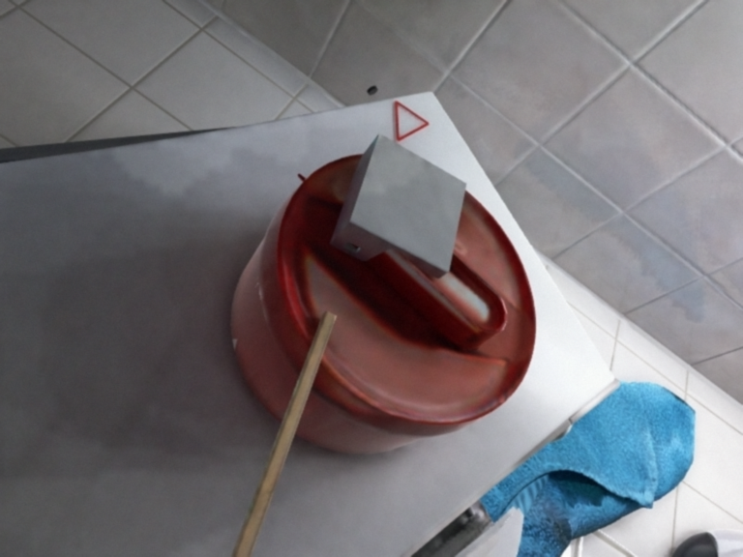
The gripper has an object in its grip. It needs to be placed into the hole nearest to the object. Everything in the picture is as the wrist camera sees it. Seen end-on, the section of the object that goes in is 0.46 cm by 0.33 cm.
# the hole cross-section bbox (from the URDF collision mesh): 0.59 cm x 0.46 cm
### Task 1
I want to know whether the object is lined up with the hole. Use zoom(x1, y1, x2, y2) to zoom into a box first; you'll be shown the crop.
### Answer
zoom(230, 190, 460, 420)
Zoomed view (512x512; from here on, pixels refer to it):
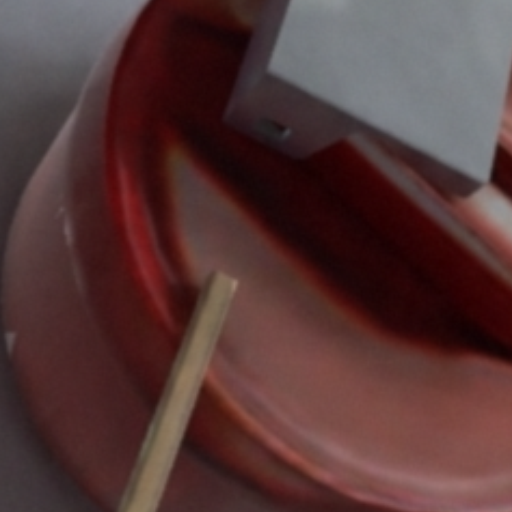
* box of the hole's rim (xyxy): [251, 117, 290, 142]
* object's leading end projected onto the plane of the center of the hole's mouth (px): (269, 134)
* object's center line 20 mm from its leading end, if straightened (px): (186, 388)
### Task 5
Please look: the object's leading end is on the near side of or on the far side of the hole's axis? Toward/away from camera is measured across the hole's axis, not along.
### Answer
far side
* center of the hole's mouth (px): (271, 129)
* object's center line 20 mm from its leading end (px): (185, 382)
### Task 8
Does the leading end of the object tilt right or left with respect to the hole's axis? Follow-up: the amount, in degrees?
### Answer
1.5° right
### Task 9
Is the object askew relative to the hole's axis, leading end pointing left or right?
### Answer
right
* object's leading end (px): (222, 279)
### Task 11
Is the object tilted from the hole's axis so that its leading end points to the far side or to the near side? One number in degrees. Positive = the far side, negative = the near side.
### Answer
+5.5
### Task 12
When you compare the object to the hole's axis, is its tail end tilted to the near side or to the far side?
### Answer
near side
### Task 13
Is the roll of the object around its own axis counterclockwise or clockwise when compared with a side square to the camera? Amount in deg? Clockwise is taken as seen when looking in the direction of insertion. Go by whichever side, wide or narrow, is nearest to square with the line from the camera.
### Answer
Hard to tell from this view: probably between 36.0° clockwise and 4.0° clockwise. I'd look again from closer, or from another side.
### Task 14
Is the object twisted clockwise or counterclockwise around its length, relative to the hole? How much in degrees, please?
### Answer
Hard to tell from this view: probably between 13.0° clockwise and 20.0° counterclockwise. A closer look or another angle would help.
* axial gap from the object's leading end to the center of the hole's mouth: 30.1 mm
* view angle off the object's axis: 55.7°
